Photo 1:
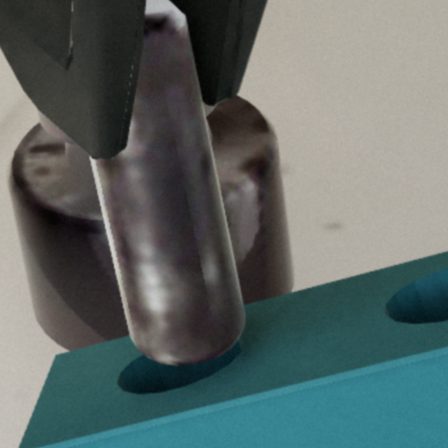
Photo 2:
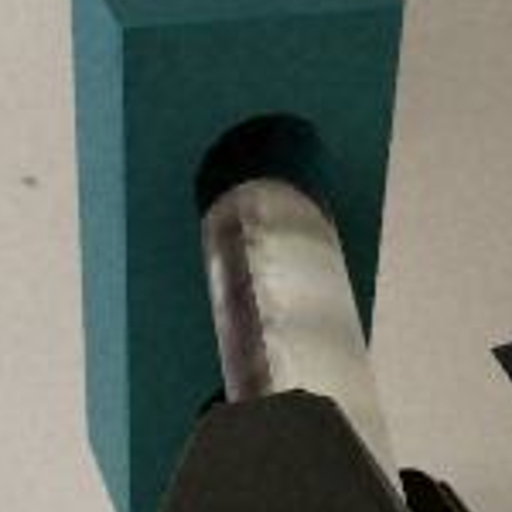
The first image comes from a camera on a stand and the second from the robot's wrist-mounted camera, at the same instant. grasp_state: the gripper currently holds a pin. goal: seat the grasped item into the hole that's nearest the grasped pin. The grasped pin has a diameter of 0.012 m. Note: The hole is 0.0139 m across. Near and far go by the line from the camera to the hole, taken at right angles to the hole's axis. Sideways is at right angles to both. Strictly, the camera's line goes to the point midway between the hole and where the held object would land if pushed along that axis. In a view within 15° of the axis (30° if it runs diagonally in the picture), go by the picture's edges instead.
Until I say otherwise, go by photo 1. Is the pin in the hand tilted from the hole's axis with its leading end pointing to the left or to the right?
Left

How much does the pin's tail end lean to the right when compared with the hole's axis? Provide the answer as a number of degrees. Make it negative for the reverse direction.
8
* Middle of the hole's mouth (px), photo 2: (267, 182)
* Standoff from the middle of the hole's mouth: 0.26 cm
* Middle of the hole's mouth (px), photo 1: (179, 362)
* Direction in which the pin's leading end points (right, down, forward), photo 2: [-0.19, -0.74, 0.64]
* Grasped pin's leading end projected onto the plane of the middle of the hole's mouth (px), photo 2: (256, 204)
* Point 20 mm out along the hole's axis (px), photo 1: (114, 192)
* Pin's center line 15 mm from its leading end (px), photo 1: (163, 214)

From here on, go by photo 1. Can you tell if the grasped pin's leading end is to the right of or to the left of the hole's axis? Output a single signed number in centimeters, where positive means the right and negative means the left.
0.19

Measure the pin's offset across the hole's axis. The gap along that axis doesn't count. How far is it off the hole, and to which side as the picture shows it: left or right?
1.9 mm to the right
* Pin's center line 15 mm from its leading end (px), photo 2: (289, 335)
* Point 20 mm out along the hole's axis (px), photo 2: (343, 300)

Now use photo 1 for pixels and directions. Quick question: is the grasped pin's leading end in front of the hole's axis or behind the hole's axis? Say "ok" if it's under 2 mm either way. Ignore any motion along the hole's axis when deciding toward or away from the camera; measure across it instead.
ok
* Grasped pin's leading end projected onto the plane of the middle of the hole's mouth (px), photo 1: (198, 360)

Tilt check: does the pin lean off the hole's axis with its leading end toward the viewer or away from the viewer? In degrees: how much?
12 degrees away

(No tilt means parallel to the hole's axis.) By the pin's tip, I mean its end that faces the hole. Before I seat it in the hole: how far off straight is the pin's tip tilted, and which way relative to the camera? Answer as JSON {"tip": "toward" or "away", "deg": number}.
{"tip": "away", "deg": 12}
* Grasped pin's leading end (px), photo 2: (265, 219)
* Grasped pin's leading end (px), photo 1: (190, 338)
